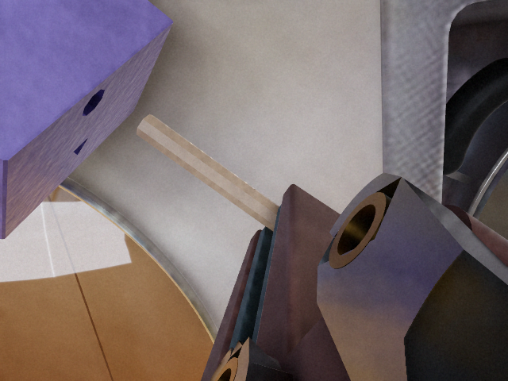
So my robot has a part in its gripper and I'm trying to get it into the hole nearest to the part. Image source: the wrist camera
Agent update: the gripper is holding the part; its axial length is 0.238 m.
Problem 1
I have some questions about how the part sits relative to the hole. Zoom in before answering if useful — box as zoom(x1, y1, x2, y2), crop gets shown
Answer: zoom(50, 30, 260, 240)
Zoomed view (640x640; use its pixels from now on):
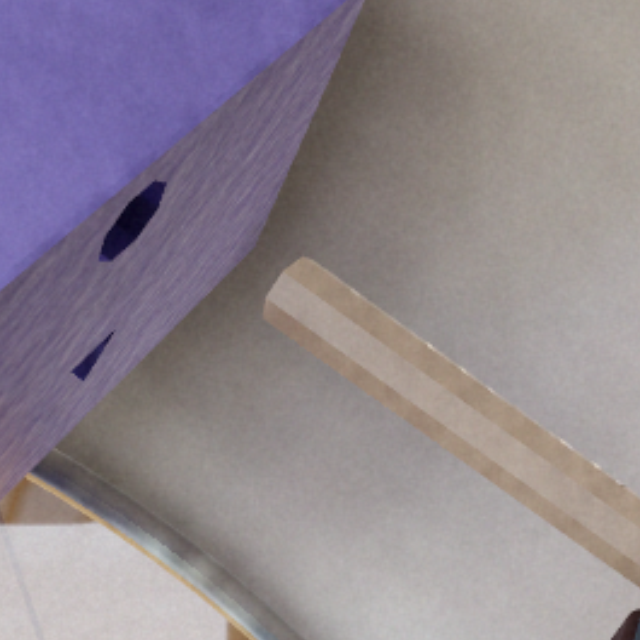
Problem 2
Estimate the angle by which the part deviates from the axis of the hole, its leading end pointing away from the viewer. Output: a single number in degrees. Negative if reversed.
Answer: 13
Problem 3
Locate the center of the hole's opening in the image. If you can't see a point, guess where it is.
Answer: (132, 221)
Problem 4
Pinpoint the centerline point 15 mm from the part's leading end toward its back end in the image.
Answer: (429, 390)
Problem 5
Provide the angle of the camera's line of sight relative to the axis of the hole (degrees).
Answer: 76
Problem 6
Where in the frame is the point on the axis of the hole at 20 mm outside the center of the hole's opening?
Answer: (327, 364)
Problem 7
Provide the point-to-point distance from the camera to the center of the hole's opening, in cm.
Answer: 11.2 cm
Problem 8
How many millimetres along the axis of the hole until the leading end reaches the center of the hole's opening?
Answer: 13.8 mm
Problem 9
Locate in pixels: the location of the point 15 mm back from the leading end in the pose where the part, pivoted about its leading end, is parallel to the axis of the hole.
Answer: (431, 395)
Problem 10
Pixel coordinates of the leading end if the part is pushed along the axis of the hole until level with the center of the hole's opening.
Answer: (149, 186)
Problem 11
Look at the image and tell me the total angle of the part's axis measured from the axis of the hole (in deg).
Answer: 13
